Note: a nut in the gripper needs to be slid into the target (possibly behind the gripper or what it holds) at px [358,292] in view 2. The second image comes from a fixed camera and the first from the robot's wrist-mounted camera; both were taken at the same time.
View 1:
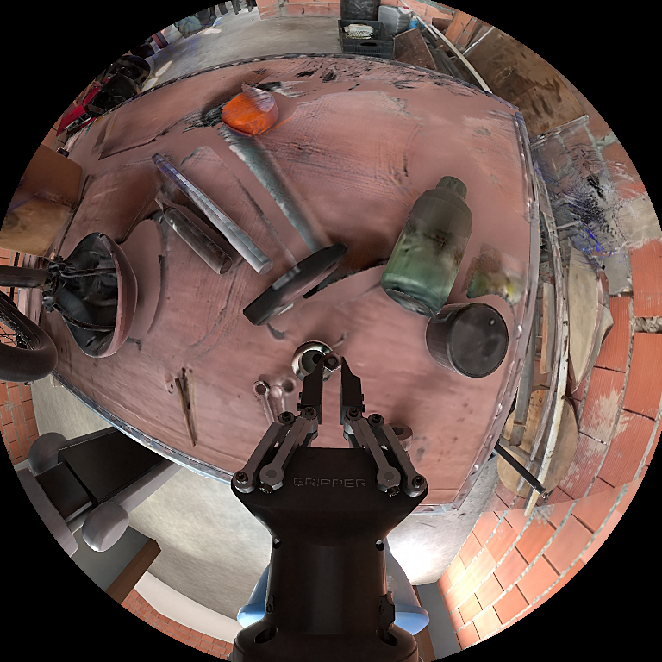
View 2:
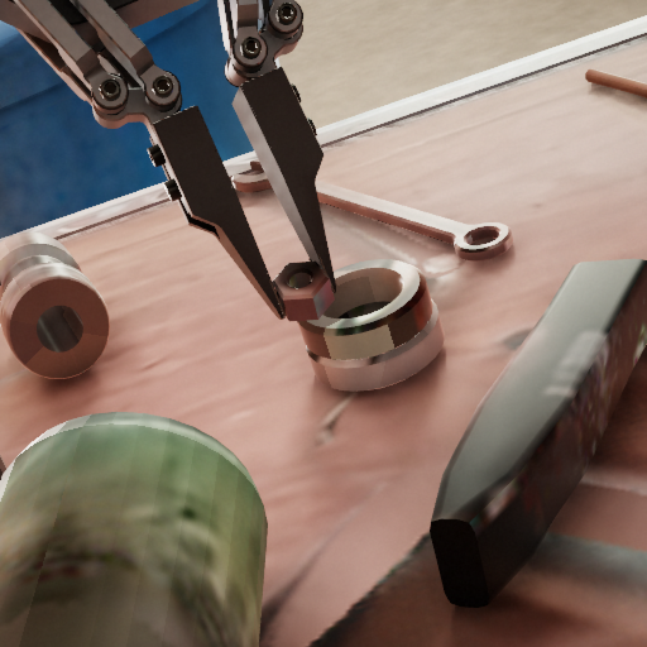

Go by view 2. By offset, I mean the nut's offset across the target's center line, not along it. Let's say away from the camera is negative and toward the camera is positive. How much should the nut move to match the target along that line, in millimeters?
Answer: -7 mm
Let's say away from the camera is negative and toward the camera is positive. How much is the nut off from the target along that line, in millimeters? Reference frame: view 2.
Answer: +7 mm
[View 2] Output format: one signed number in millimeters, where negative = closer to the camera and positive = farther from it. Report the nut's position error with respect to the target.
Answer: -7
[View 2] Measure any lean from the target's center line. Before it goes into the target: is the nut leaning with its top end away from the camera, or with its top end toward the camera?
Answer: toward
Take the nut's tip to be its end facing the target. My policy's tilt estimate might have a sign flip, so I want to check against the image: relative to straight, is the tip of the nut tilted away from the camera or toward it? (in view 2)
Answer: The tip is tilted away from the camera.
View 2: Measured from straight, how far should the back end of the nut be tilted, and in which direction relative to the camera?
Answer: 16°, away from the camera
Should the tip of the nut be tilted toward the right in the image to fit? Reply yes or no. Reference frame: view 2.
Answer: yes
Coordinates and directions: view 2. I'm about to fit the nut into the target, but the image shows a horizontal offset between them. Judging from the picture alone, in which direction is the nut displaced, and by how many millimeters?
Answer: Left, 15 mm.
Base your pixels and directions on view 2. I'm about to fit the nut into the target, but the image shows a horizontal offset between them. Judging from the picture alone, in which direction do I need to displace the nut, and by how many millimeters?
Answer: Right, 15 mm.
